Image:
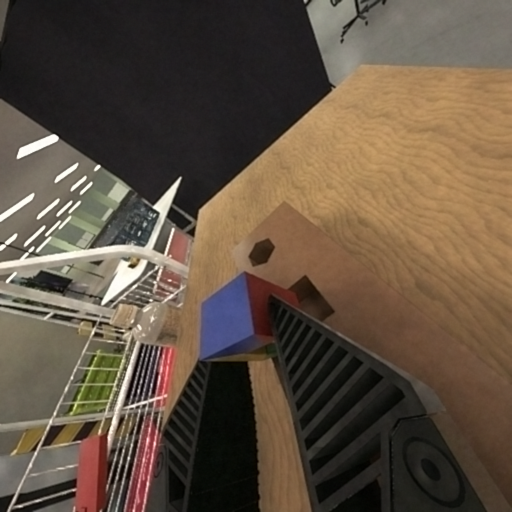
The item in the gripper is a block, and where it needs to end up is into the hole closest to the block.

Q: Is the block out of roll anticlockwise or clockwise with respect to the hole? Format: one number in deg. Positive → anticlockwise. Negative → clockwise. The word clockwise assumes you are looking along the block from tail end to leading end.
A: -14
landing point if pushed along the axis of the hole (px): (283, 328)
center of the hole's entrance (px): (295, 309)

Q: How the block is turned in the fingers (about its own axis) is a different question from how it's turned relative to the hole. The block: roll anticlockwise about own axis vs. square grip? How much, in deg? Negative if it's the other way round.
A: -1
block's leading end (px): (279, 326)

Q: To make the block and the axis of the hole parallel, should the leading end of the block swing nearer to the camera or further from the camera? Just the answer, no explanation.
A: further

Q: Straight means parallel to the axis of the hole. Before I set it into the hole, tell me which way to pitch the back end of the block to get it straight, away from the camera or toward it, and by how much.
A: Toward the camera by 3°
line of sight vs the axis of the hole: 31°
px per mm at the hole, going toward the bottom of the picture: 1.9

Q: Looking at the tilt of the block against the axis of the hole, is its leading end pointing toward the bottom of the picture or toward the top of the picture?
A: up

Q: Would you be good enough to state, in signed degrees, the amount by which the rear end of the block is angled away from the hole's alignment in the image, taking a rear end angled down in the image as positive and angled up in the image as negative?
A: +6°
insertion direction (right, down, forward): [0.61, 0.47, 0.64]
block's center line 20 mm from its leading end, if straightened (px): (254, 317)

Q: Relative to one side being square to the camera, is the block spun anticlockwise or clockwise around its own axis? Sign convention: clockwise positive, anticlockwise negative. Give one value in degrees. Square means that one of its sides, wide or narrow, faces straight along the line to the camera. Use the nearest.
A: -28
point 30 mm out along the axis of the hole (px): (262, 290)
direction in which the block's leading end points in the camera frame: [0.69, 0.38, 0.62]
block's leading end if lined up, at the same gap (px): (290, 306)
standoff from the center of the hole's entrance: 5 mm
